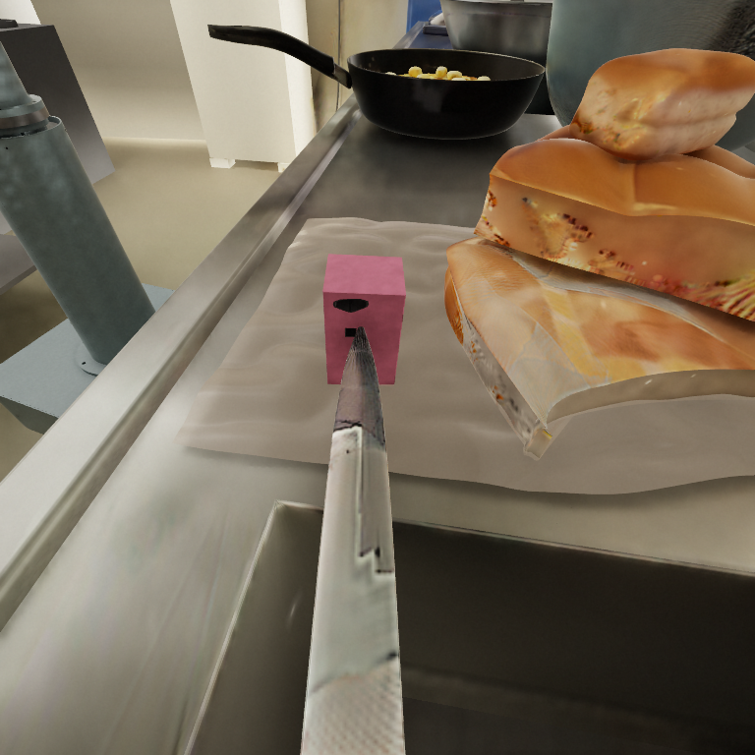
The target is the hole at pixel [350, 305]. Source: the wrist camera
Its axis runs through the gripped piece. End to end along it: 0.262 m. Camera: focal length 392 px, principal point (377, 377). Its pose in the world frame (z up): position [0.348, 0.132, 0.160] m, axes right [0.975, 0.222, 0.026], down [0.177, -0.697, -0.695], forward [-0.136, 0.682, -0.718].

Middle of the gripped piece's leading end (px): (360, 328)
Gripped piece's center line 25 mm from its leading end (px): (360, 362)
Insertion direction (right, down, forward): [-0.01, -0.72, 0.70]
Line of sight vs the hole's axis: 35.7 degrees
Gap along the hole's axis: 7.3 mm
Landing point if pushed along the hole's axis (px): (361, 317)
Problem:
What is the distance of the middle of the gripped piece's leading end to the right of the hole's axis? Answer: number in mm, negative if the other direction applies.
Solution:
4.9
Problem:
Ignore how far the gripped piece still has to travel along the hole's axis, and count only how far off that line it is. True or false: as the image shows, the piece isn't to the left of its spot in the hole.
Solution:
True
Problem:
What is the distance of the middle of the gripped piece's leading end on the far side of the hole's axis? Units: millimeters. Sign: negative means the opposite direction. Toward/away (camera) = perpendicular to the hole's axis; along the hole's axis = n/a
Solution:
6.5
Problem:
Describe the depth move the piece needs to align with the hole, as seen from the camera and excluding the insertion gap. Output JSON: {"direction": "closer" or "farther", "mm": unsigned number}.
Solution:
{"direction": "closer", "mm": 6.5}
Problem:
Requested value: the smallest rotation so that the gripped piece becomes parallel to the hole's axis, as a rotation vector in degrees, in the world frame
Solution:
[5, 1, 0]
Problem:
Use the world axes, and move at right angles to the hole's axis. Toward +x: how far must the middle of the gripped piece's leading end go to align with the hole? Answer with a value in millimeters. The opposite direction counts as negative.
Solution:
-4.4
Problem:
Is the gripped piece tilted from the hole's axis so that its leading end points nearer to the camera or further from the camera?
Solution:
Further
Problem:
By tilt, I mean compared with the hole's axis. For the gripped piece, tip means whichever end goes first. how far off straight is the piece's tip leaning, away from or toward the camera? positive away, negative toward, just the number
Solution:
+5.2°
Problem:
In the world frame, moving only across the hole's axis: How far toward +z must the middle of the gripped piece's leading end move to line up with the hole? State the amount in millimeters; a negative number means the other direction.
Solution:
6.7
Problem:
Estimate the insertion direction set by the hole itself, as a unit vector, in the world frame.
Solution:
[-0.23, 0.97, 0.00]
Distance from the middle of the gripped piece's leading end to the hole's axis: 8.1 mm
